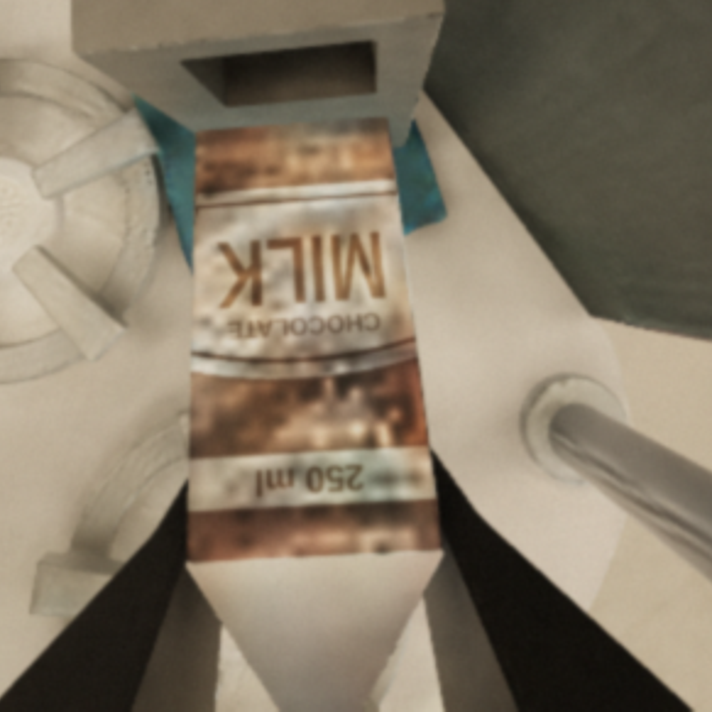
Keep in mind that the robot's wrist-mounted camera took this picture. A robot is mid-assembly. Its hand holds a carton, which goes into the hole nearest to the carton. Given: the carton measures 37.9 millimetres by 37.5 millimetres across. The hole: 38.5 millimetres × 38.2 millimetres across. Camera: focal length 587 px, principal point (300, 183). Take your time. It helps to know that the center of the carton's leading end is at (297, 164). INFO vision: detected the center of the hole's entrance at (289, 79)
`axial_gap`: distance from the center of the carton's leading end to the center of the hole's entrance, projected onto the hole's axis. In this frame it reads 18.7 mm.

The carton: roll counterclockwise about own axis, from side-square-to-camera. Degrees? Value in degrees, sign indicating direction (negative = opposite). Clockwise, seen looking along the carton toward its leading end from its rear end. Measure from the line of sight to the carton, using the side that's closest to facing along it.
3
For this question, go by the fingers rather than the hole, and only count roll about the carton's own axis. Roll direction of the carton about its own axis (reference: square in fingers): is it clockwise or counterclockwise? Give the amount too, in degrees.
1 degree counterclockwise
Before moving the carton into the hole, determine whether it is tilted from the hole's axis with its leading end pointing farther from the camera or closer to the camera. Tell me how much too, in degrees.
16 degrees farther
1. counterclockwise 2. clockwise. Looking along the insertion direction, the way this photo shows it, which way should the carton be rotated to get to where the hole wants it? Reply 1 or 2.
1
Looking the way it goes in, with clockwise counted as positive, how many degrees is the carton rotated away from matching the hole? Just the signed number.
+4
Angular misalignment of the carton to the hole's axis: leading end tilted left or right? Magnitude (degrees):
1 degree right
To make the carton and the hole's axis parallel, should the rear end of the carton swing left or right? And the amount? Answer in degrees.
1 degree right
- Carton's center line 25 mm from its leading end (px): (303, 274)
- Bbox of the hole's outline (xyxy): [177, 39, 377, 107]
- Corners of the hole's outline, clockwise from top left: (177, 60), (377, 39), (376, 93), (226, 107)
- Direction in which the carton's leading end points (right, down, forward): [-0.05, -0.92, 0.39]
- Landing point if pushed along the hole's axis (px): (292, 82)
